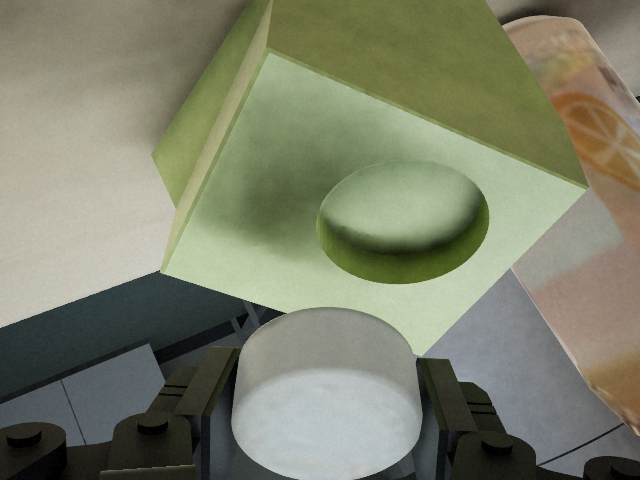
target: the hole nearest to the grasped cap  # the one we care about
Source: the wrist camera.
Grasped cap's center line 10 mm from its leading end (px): (326, 404)
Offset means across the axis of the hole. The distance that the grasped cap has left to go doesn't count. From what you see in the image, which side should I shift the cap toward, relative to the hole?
The right
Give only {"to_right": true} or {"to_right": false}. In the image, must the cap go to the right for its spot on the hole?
{"to_right": true}
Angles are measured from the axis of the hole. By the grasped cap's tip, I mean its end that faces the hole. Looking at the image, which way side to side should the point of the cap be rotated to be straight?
Right
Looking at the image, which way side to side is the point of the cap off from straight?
Left
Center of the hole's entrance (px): (401, 227)
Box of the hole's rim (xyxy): [316, 159, 489, 284]
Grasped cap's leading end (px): (326, 367)
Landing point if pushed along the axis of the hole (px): (328, 270)
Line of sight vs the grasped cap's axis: 50 degrees
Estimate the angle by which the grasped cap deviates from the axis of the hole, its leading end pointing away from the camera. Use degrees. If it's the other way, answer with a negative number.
+5
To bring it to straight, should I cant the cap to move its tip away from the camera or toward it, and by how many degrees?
Tip toward the camera, 5°
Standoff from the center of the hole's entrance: 29.2 mm
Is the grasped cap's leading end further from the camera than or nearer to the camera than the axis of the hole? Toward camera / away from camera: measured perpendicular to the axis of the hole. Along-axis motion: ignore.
Further
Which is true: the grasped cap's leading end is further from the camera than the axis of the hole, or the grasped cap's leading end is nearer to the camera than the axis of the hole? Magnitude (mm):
Further, 14.2 mm
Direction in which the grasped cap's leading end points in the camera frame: [0.00, -0.64, 0.77]
